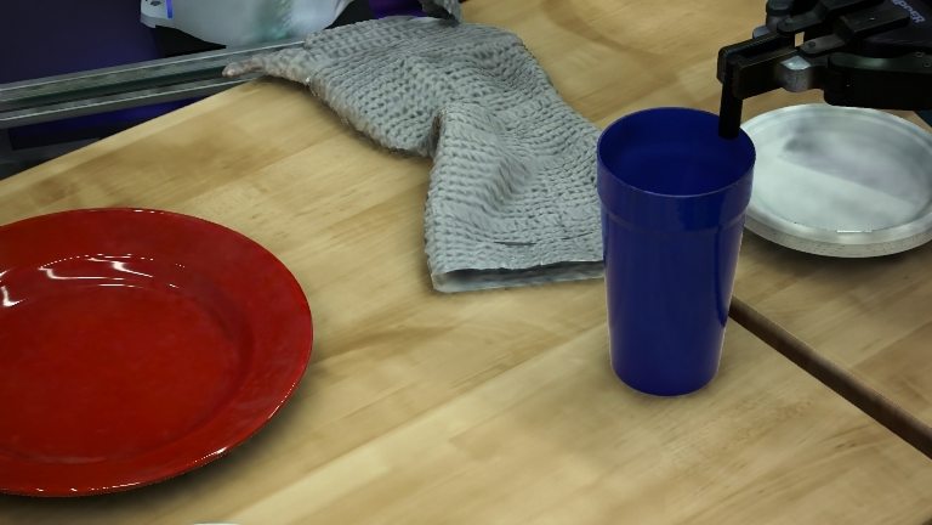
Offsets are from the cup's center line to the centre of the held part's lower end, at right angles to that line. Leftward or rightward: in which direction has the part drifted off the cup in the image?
Rightward
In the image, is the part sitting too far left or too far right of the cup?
Right
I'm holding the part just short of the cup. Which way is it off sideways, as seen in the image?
Right.
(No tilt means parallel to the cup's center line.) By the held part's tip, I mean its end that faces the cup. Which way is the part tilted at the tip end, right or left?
Left
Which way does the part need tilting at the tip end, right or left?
Right
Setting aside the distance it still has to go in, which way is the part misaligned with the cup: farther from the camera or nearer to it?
Farther
